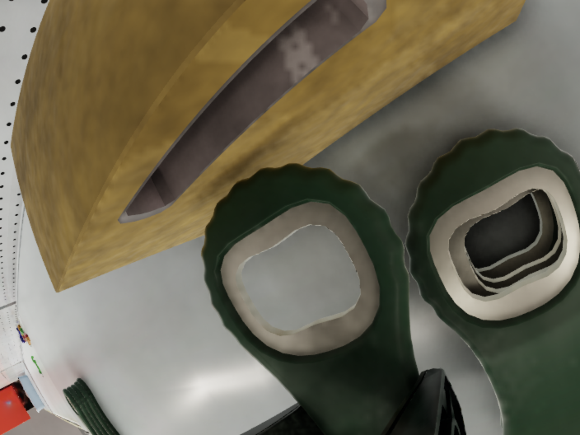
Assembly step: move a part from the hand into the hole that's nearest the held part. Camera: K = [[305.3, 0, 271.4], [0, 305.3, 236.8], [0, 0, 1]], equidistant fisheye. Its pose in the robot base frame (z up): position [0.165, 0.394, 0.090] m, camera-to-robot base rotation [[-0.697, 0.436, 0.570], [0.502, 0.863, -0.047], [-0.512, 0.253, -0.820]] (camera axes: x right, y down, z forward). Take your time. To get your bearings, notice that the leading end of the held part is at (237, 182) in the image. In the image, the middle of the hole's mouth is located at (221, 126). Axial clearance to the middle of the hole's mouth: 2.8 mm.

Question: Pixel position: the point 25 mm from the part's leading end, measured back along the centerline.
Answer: (299, 286)

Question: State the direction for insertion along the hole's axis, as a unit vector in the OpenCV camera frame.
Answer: [-0.50, -0.86, 0.05]

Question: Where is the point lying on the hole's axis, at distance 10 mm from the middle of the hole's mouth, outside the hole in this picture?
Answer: (256, 183)

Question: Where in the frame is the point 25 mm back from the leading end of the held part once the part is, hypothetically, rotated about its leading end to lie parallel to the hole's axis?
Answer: (298, 286)

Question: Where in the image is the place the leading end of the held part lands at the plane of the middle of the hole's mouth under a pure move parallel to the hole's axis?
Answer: (231, 171)

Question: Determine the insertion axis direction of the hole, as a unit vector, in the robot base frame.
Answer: [0.00, -1.00, 0.00]

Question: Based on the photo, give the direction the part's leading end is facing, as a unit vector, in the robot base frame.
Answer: [0.02, -1.00, -0.02]

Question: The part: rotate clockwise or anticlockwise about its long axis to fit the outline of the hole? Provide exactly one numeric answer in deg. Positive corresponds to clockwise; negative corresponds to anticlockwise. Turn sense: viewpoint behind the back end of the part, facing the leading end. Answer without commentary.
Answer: -5

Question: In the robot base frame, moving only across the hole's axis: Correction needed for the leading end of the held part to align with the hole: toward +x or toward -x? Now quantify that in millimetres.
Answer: 14.3 mm -x

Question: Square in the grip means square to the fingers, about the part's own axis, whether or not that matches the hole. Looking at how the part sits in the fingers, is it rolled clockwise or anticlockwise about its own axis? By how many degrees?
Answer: 5 degrees clockwise

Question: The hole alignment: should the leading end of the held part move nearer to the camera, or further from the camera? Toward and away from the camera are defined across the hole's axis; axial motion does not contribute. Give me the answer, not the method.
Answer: nearer

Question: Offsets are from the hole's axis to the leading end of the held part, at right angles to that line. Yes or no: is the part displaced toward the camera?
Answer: No

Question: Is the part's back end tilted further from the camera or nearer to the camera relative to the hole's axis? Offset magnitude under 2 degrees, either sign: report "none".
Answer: none

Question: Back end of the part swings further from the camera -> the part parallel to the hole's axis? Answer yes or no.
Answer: yes

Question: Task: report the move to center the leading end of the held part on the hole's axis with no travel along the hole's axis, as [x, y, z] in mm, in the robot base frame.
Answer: [-14.3, 0.0, 16.7]

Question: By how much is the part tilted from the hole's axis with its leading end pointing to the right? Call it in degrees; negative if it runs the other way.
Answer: 0
